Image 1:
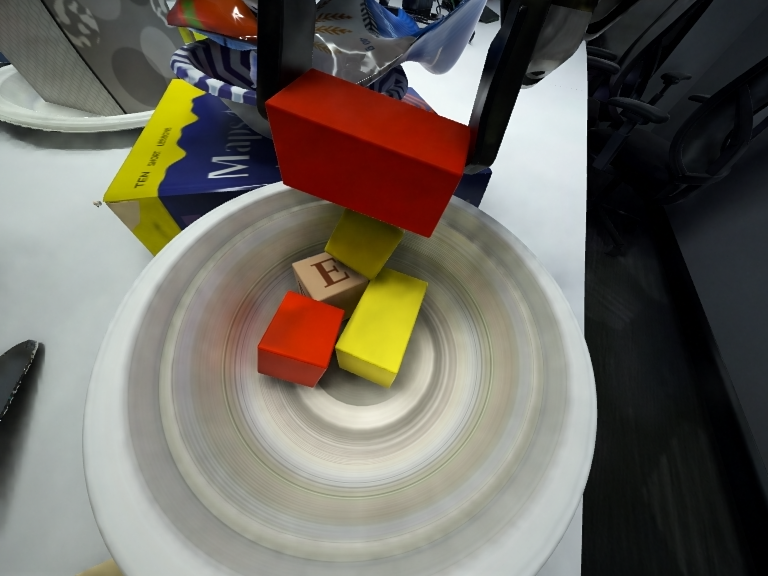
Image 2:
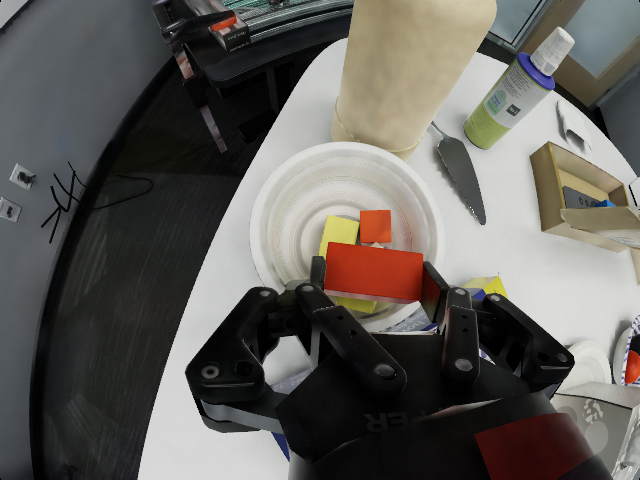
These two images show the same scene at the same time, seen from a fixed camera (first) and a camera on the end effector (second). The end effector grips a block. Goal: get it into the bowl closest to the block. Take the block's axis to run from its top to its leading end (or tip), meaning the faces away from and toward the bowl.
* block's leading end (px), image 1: [368, 189]
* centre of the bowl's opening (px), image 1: [366, 291]
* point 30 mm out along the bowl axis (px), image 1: [370, 225]
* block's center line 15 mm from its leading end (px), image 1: [373, 153]
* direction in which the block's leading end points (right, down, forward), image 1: [-0.17, 0.47, 0.87]
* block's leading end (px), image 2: [368, 278]
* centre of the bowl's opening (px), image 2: [353, 228]
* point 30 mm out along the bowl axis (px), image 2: [361, 215]
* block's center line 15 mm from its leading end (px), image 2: [372, 274]
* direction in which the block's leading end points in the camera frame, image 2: [0.04, 0.33, 0.94]
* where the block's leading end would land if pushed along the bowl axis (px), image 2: [364, 281]
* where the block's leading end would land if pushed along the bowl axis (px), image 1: [367, 218]

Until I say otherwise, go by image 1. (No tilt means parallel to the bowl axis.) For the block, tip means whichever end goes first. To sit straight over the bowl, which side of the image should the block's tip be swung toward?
Right

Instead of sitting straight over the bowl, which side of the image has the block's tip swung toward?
Left

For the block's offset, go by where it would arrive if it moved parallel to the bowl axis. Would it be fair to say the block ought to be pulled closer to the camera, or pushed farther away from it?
pulled

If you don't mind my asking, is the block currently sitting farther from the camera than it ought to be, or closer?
farther

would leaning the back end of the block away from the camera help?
yes

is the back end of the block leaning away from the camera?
no

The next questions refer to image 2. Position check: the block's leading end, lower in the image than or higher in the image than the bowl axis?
lower

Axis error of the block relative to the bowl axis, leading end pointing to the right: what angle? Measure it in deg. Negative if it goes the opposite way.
+5

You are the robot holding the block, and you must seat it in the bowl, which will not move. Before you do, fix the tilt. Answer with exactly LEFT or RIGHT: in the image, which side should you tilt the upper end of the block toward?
RIGHT
